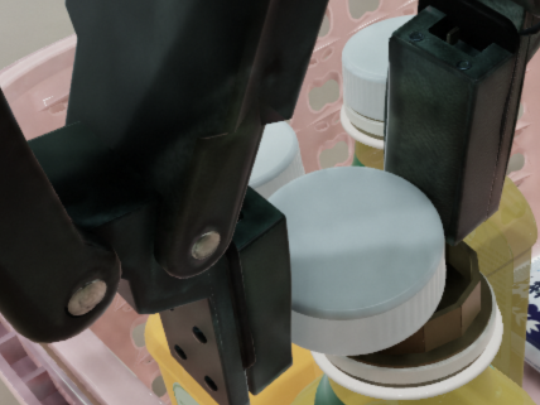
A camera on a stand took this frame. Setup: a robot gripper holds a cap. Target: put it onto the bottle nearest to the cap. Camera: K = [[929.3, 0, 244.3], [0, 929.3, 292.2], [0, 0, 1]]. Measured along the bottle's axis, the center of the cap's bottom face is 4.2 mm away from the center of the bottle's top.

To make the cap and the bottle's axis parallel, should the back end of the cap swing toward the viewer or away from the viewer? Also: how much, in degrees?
Away, 12.0°

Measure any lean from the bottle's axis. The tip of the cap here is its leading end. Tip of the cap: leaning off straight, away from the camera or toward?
Away

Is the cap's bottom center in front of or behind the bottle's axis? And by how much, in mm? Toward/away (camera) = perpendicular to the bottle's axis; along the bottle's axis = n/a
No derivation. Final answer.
In front, 5 mm

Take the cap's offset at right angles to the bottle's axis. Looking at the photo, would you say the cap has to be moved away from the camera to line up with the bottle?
Yes

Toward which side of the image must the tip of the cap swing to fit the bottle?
Right

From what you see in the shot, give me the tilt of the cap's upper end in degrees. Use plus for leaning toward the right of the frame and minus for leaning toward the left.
1.6°

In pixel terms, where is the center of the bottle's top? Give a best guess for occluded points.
(398, 270)

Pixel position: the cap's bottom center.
(347, 275)

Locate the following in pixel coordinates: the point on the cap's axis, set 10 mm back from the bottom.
(344, 244)

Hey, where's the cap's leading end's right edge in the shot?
(444, 267)

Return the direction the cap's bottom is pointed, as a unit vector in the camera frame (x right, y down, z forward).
[0.14, 0.59, 0.80]

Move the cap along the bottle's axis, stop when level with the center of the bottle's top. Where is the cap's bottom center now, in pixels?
(349, 290)

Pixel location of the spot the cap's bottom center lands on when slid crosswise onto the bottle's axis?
(397, 255)
